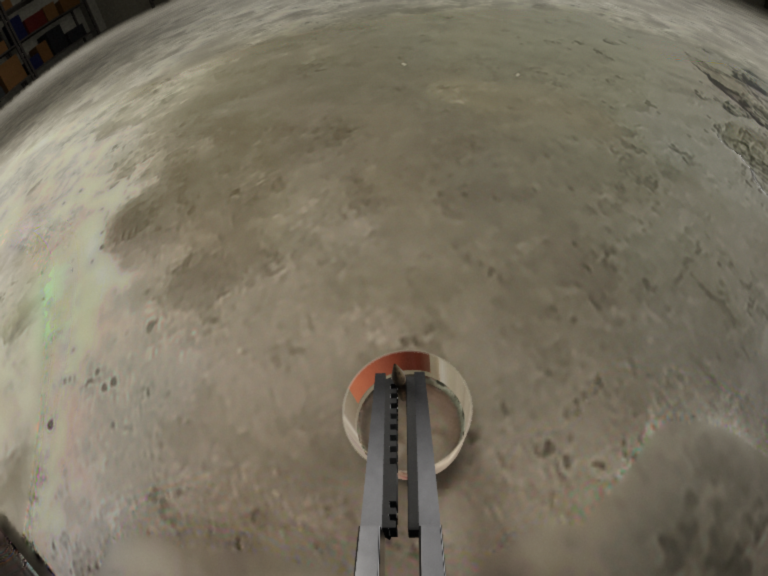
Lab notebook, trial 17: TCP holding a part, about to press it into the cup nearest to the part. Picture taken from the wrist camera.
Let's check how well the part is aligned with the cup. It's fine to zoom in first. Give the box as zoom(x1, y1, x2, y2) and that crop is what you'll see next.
zoom(280, 270, 560, 550)
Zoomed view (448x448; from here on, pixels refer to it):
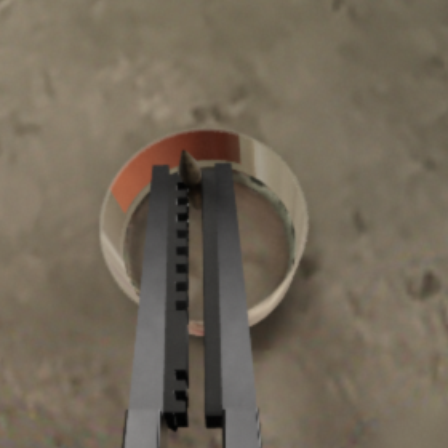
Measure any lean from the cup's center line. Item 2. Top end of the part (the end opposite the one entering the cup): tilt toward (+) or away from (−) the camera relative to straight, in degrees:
12°
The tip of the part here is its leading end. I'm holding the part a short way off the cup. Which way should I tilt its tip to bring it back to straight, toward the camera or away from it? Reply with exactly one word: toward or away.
toward
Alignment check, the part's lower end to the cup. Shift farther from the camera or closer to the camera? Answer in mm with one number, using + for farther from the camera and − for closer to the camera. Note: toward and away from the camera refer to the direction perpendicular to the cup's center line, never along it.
-4.9
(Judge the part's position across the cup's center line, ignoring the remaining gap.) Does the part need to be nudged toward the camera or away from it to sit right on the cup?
Toward it
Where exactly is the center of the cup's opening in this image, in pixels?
[202, 220]
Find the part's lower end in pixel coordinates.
[199, 202]
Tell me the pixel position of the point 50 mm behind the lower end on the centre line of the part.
[189, 169]
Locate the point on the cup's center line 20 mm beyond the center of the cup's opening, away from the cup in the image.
[195, 196]
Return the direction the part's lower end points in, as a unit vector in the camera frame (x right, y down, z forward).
[0.09, 0.41, 0.91]
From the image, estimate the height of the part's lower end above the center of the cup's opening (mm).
1.4 mm
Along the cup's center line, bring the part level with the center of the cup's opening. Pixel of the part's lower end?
[199, 204]
